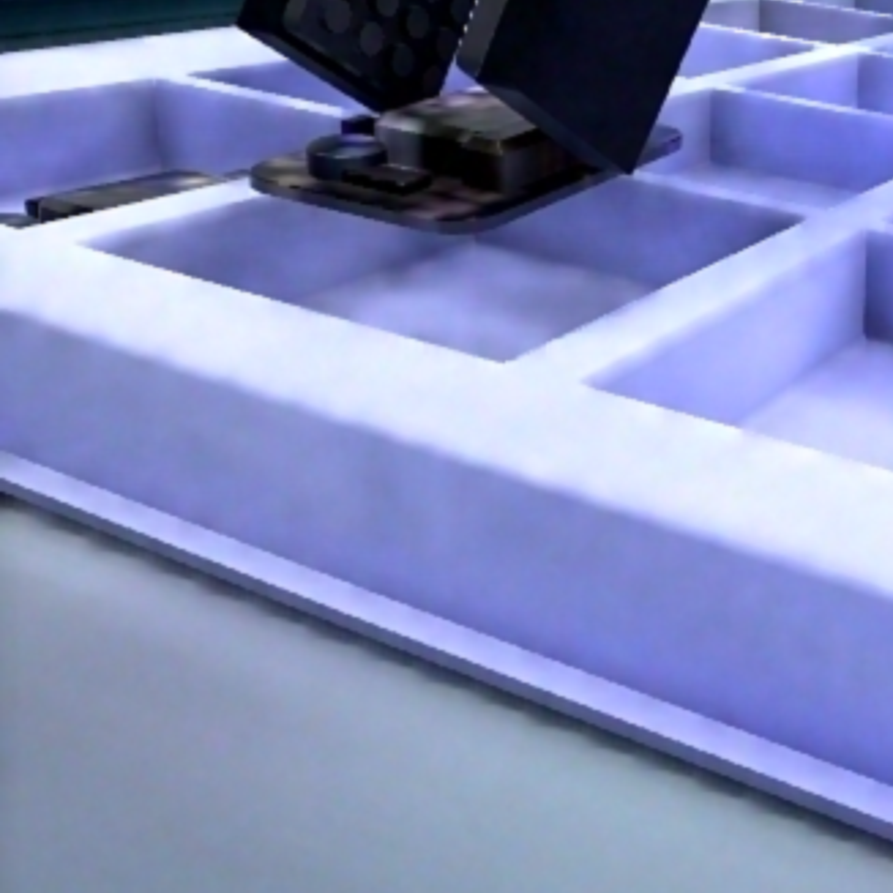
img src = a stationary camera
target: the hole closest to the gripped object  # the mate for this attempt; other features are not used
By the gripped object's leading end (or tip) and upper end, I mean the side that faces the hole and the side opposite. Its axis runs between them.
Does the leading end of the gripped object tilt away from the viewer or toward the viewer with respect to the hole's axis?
Away
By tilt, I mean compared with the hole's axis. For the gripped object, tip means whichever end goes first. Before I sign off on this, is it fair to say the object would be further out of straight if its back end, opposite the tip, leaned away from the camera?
No
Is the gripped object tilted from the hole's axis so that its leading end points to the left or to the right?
Right
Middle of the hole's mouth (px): (483, 227)
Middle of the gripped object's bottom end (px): (484, 162)
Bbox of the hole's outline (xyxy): [72, 144, 809, 360]
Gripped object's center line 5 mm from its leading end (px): (482, 113)
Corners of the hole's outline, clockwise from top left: (72, 241), (471, 144), (809, 216), (503, 360)
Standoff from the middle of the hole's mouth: 6.8 mm
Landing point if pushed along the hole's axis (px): (484, 227)
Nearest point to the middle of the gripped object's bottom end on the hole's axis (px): (483, 162)
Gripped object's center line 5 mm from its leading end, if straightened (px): (484, 113)
